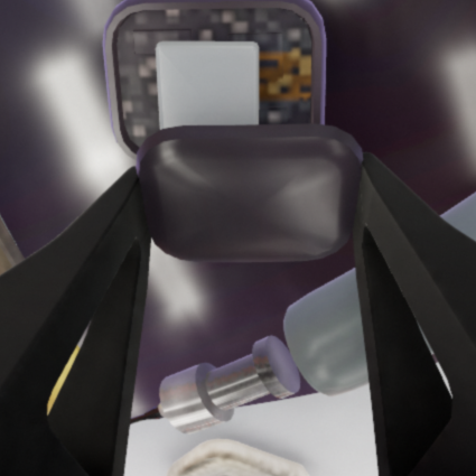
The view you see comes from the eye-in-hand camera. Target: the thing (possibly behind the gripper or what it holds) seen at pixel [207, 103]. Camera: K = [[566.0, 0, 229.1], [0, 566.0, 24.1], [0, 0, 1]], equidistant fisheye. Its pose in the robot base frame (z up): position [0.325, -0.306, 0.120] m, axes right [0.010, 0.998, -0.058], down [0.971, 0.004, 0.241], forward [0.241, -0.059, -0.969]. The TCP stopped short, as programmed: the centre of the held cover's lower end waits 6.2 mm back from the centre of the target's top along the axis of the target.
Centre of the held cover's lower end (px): x=250, y=195
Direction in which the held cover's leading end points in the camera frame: [0.03, -0.45, 0.89]
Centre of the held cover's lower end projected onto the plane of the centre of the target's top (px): x=250, y=179
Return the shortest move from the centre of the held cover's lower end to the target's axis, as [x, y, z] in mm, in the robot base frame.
[-16.9, -8.5, 0.0]
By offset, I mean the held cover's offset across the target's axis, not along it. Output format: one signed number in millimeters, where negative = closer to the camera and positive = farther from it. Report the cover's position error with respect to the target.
15.7
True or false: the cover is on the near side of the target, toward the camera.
False
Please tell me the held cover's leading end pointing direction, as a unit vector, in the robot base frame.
[-0.22, -0.02, -0.97]
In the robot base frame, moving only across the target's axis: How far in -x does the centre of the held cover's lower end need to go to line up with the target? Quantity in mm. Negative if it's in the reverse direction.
16.9
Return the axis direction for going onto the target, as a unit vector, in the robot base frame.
[0.00, 0.00, -1.00]
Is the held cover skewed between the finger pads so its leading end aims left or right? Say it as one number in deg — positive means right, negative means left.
0
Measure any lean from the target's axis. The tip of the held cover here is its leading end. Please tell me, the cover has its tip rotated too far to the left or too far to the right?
Too far to the left.
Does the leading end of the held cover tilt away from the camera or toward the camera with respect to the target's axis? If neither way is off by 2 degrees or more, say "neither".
Toward
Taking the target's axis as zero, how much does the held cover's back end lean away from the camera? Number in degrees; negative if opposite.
13
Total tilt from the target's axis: 13 degrees
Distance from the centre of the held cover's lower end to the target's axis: 18.9 mm
